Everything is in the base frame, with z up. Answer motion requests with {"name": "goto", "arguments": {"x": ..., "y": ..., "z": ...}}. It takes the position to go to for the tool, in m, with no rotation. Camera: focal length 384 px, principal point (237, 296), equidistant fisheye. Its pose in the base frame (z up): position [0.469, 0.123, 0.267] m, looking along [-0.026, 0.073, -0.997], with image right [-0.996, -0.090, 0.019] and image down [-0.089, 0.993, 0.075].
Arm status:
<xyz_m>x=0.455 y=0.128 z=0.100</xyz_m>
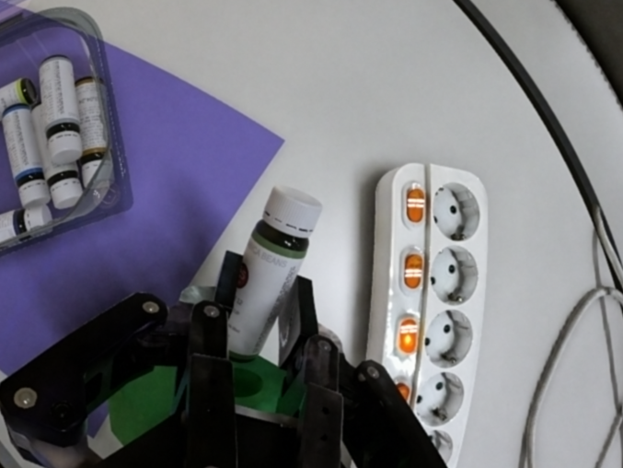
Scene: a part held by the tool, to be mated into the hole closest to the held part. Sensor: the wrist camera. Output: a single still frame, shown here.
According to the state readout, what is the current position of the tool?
x=0.455 y=0.128 z=0.100
